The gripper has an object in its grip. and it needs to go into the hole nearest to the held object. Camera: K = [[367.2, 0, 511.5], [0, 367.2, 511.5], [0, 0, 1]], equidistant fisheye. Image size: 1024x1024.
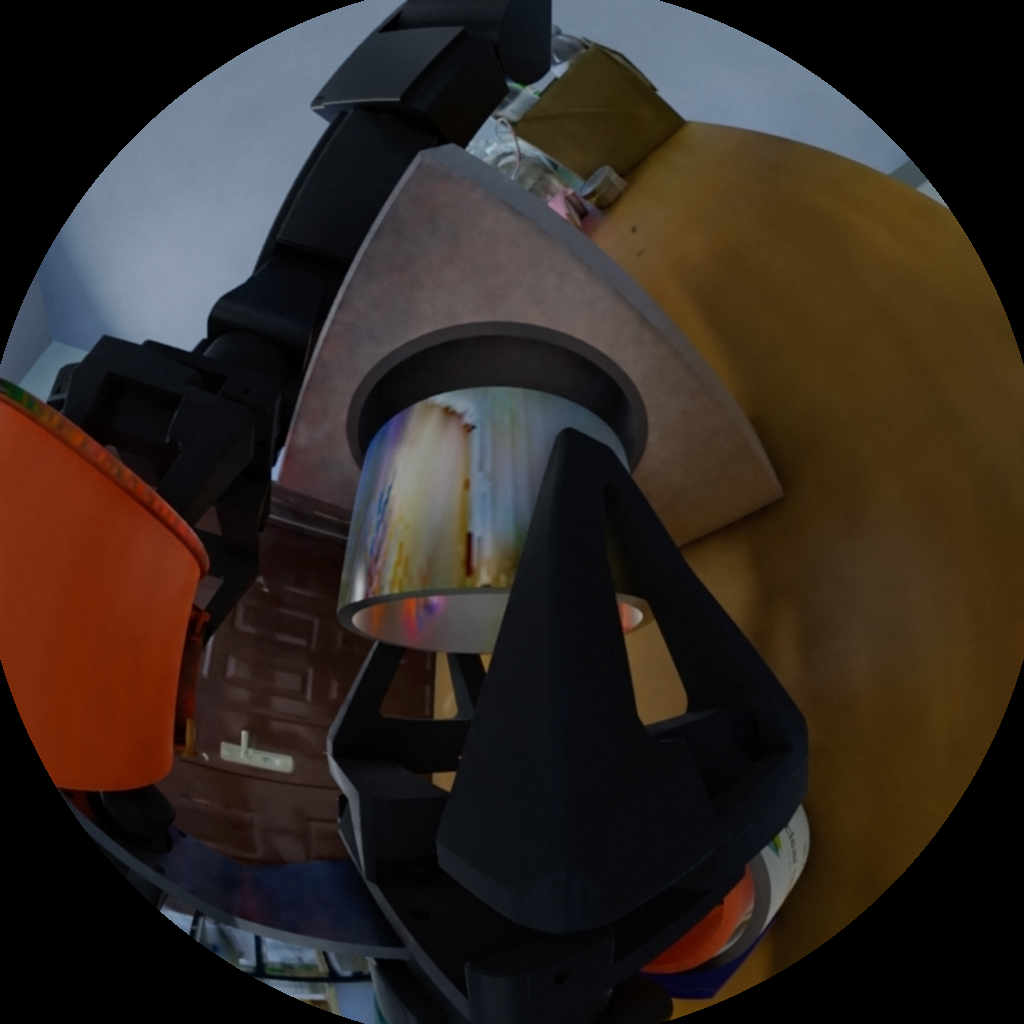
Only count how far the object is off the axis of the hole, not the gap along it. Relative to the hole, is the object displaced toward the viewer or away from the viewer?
Away from the viewer

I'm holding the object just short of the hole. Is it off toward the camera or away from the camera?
It's off away from the camera.
